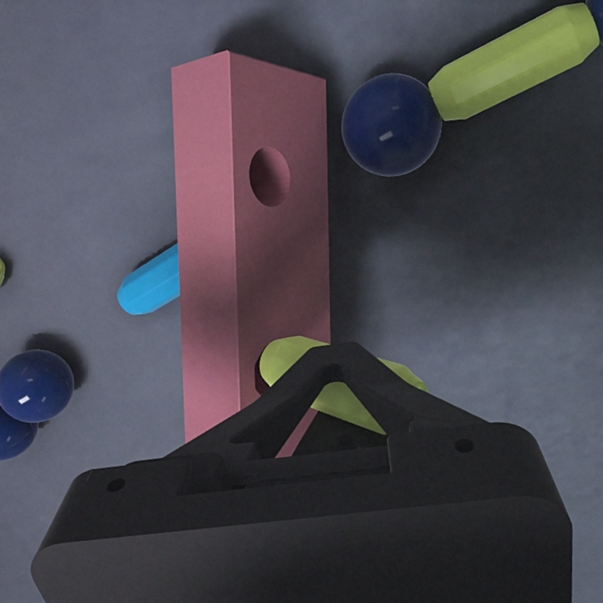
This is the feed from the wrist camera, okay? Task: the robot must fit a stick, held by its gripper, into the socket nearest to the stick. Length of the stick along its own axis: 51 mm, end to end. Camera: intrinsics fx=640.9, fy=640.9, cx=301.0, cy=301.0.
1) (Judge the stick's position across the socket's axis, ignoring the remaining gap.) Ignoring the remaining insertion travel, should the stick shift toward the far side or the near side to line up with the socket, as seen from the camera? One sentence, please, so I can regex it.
It should shift toward the far side.

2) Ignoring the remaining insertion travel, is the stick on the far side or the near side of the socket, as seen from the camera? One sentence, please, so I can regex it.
It is on the near side.

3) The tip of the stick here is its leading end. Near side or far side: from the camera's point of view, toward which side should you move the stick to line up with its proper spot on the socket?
Far side

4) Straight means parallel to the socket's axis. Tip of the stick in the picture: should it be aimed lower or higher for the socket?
lower

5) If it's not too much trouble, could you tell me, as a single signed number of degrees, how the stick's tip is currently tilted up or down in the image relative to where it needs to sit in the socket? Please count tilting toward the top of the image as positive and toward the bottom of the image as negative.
+8°

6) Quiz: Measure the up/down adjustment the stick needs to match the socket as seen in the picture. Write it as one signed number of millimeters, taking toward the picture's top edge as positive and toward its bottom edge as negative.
-4 mm

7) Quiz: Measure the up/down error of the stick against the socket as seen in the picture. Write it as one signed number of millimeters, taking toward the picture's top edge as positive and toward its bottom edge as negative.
+4 mm

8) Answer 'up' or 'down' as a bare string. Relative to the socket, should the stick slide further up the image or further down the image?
down
